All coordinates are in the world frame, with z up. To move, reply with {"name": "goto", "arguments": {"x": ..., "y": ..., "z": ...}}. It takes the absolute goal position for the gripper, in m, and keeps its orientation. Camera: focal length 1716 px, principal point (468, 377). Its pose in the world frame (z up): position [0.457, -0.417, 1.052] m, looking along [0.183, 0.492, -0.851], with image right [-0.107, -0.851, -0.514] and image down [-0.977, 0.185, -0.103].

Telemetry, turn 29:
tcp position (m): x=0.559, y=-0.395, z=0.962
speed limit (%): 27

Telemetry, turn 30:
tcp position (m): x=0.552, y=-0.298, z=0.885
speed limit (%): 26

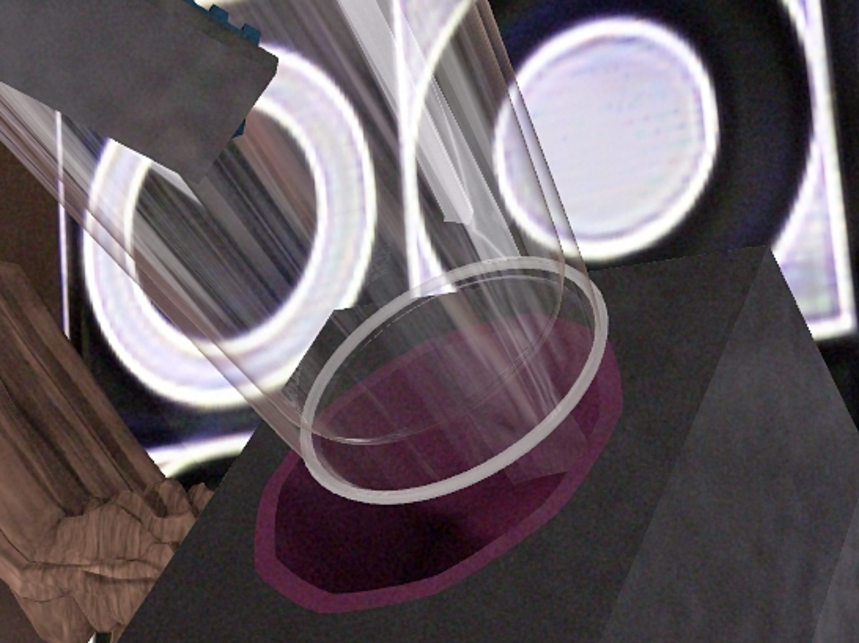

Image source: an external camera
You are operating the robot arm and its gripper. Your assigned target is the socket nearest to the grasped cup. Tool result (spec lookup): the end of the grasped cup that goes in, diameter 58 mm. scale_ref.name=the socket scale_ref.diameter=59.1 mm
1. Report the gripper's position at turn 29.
x=0.559, y=-0.395, z=0.962
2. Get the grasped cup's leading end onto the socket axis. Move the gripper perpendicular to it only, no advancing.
{"name": "goto", "arguments": {"x": 0.552, "y": -0.287, "z": 0.885}}
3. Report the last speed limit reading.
26%
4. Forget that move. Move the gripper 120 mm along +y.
{"name": "goto", "arguments": {"x": 0.552, "y": -0.178, "z": 0.885}}
